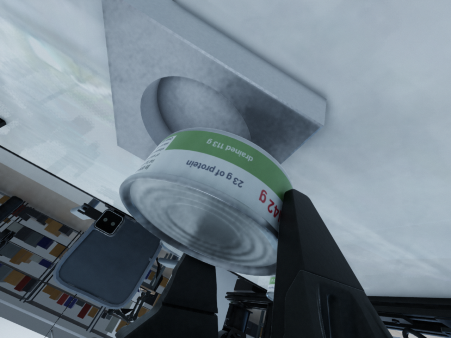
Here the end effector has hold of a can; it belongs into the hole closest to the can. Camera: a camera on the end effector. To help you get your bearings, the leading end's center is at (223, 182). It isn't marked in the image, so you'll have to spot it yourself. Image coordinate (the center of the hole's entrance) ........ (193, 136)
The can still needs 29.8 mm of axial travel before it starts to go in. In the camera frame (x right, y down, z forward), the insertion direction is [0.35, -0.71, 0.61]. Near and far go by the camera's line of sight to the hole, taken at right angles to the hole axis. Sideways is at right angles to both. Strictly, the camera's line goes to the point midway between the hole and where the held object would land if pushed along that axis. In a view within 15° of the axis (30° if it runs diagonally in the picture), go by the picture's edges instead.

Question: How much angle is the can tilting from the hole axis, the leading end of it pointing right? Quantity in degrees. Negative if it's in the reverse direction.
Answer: 0

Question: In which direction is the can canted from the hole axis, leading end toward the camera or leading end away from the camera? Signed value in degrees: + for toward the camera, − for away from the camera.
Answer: 0

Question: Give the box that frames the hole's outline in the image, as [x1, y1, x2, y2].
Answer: [140, 76, 251, 176]

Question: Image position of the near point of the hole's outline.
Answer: (214, 89)

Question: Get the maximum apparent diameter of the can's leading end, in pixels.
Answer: 140 px

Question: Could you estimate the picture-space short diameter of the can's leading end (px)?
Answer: 81 px

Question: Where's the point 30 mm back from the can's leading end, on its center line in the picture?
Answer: (202, 227)

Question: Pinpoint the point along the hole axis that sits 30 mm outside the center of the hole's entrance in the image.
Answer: (172, 165)

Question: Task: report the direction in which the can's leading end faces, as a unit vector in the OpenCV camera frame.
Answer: [0.35, -0.71, 0.61]

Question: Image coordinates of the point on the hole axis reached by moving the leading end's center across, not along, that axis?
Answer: (172, 165)

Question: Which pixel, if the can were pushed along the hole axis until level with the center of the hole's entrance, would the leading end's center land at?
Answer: (238, 149)

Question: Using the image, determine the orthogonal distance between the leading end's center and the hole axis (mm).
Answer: 34 mm
